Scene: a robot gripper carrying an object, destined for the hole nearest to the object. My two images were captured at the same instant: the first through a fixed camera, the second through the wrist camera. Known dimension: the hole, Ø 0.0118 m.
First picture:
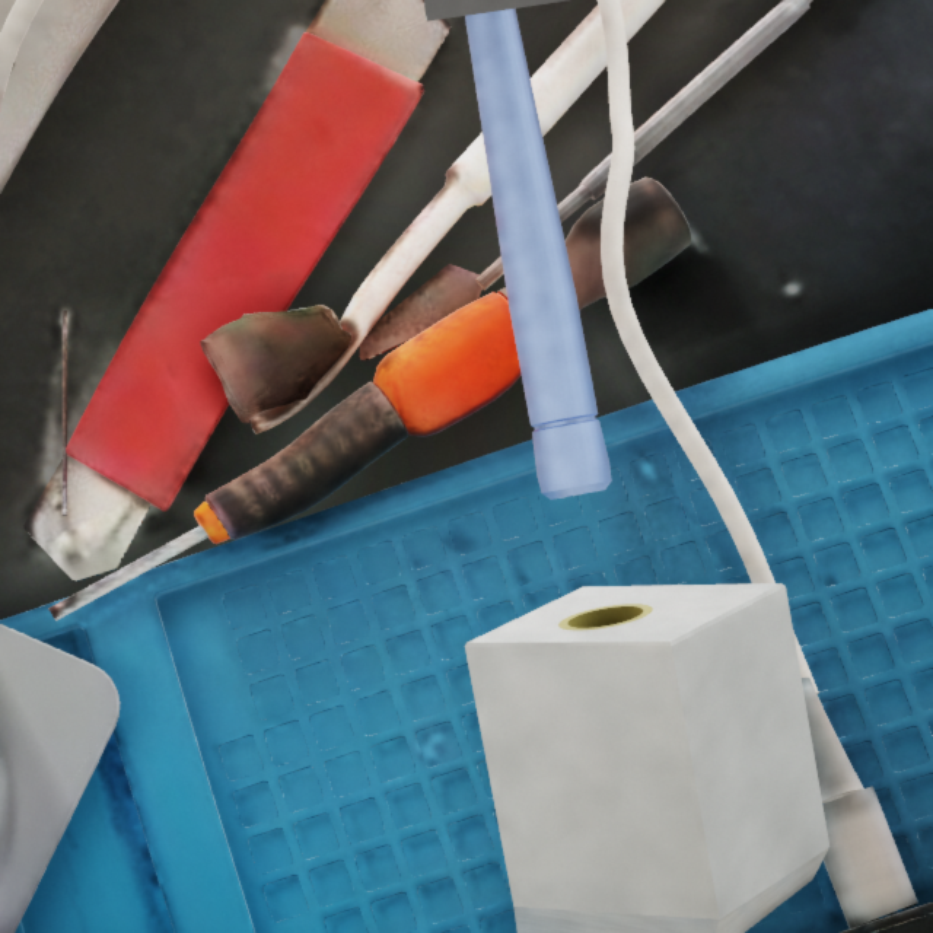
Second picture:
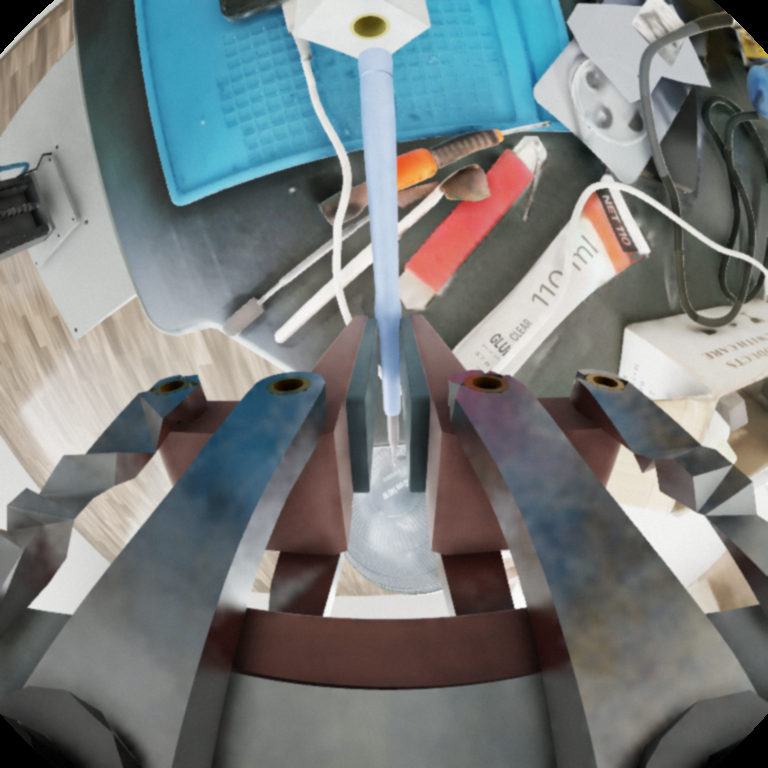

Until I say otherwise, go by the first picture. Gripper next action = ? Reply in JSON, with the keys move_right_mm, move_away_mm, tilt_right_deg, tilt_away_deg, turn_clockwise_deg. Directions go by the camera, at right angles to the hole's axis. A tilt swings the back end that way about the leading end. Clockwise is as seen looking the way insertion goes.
{"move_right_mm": 0.8, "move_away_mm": 3.3, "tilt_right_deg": 0, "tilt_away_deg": -11, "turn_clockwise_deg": 0}
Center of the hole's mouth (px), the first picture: (605, 617)
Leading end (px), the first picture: (578, 494)
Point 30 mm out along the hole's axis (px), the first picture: (571, 427)
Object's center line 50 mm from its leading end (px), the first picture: (518, 171)
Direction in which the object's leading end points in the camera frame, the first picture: [0.18, 0.98, -0.02]
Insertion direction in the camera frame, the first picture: [0.18, 0.97, 0.17]
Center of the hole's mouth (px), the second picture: (369, 26)
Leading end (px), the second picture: (374, 53)
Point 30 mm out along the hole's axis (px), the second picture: (373, 78)
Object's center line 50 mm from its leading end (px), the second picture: (382, 184)
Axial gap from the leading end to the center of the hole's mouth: 20 mm
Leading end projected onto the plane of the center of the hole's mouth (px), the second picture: (372, 20)
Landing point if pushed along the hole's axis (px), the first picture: (601, 622)
